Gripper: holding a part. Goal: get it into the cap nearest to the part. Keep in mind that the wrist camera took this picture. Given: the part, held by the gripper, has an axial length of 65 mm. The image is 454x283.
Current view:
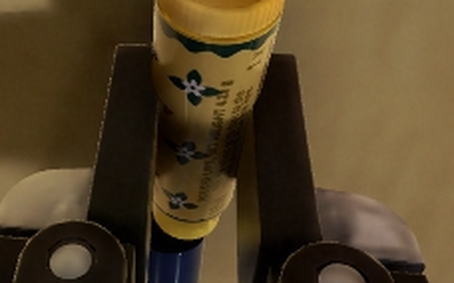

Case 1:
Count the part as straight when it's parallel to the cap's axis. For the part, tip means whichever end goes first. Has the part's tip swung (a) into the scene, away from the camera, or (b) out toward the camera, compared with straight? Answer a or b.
a
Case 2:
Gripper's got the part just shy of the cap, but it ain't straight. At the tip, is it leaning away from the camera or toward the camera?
Away
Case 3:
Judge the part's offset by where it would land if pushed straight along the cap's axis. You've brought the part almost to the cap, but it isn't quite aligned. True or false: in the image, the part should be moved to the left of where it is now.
True
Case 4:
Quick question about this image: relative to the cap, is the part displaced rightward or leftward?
It's displaced rightward.
